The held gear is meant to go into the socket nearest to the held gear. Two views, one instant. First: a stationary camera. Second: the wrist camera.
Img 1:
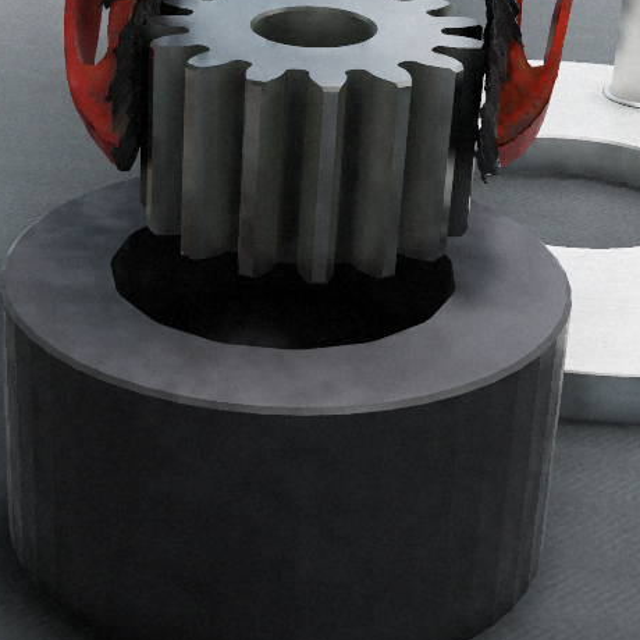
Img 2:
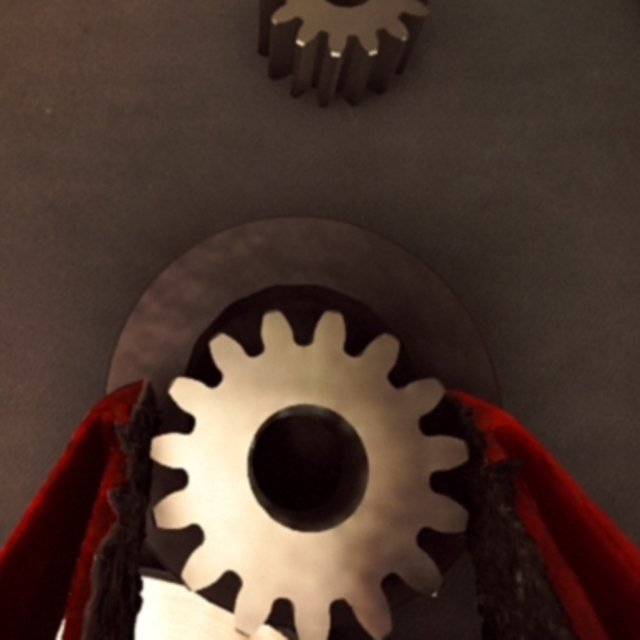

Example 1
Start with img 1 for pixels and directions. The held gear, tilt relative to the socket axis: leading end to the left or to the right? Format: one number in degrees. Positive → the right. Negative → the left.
-1
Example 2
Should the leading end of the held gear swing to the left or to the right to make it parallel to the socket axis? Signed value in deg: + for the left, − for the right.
-1
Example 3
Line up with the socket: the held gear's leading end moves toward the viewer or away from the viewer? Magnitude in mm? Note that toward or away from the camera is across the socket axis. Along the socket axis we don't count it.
toward, 10 mm
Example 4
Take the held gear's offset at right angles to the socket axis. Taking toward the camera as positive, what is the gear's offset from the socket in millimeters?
-10 mm
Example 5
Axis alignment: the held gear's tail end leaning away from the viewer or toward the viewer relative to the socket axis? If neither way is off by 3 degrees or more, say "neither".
neither
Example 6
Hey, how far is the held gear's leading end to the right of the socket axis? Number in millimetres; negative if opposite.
2
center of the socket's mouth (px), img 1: x=281, y=268
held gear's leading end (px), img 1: x=302, y=210
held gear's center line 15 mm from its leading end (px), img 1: x=308, y=103
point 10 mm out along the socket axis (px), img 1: x=284, y=195
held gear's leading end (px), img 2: x=296, y=462
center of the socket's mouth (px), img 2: x=300, y=401
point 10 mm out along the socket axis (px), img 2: x=305, y=398
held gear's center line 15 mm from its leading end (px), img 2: x=302, y=464
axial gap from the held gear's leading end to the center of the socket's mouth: 4 mm
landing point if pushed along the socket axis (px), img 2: x=294, y=461
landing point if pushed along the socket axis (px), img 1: x=301, y=236
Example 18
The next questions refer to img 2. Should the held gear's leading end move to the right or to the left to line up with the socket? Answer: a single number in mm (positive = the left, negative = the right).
-1
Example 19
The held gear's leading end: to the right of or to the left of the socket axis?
left
